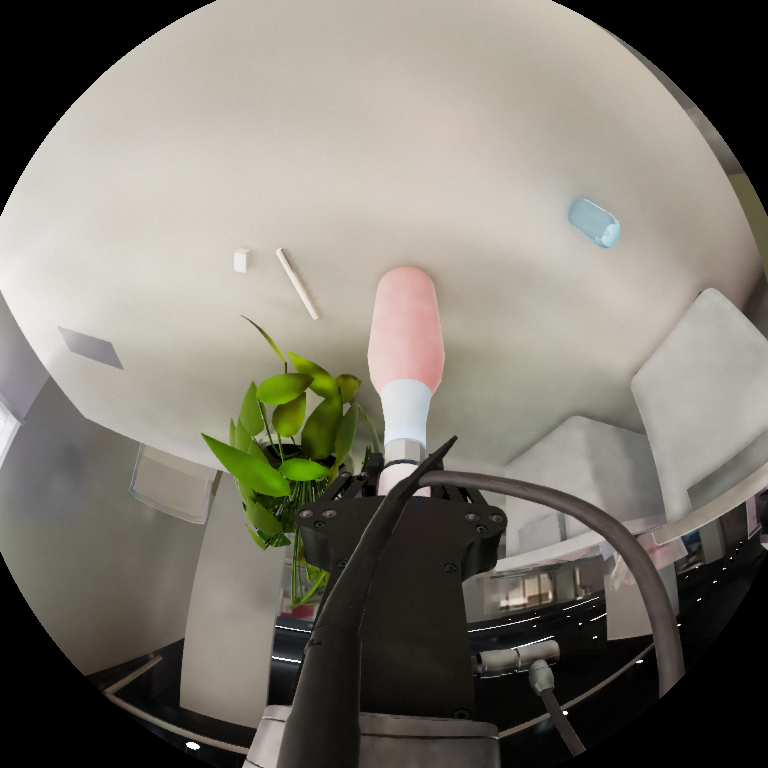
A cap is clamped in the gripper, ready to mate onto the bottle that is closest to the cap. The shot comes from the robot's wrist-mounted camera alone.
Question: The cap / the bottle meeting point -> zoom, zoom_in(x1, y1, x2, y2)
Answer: zoom_in(340, 410, 440, 510)
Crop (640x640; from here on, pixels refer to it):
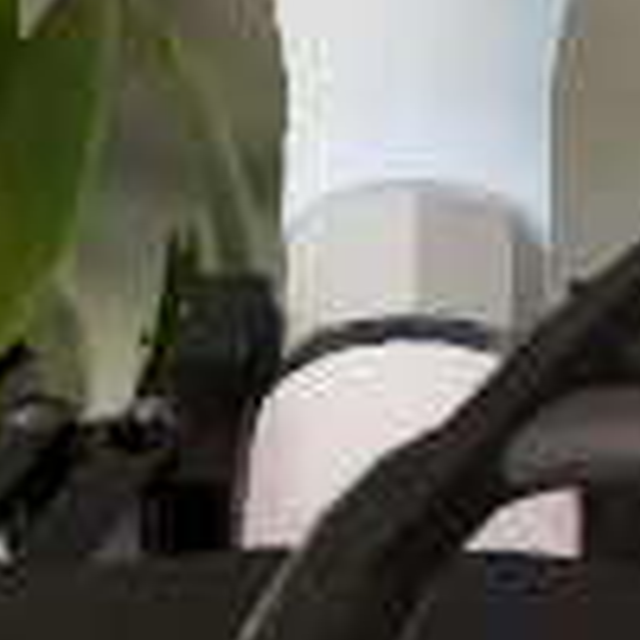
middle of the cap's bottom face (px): (415, 444)
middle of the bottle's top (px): (414, 368)
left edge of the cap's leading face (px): (254, 438)
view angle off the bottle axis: 65.8 deg
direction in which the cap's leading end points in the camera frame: [0.08, -0.56, 0.82]
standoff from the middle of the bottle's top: 7 mm
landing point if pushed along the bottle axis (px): (417, 376)
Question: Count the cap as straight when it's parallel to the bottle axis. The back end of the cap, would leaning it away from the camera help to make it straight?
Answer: Yes
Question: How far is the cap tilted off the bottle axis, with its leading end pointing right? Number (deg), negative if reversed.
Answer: 0.8
